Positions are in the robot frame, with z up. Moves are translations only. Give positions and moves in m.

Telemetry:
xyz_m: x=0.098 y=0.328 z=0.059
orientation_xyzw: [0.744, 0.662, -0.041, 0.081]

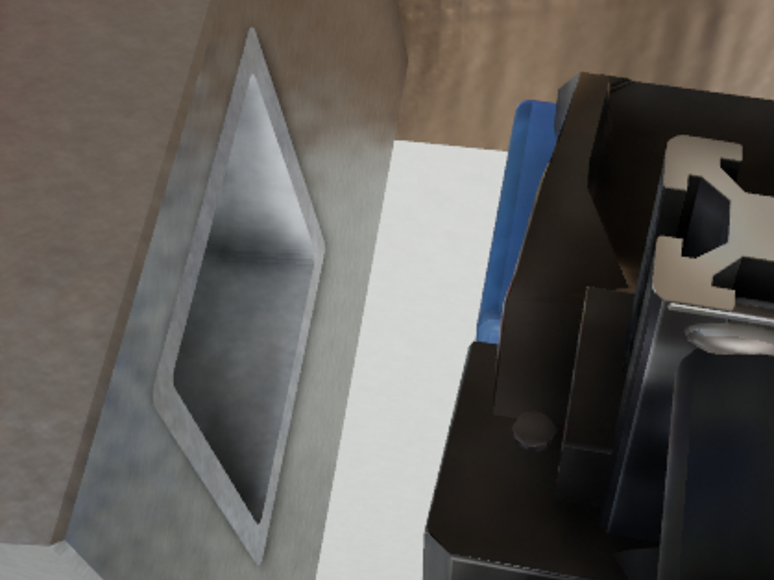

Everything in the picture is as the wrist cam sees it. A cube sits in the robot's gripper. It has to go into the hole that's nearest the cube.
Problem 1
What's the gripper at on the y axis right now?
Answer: 0.328
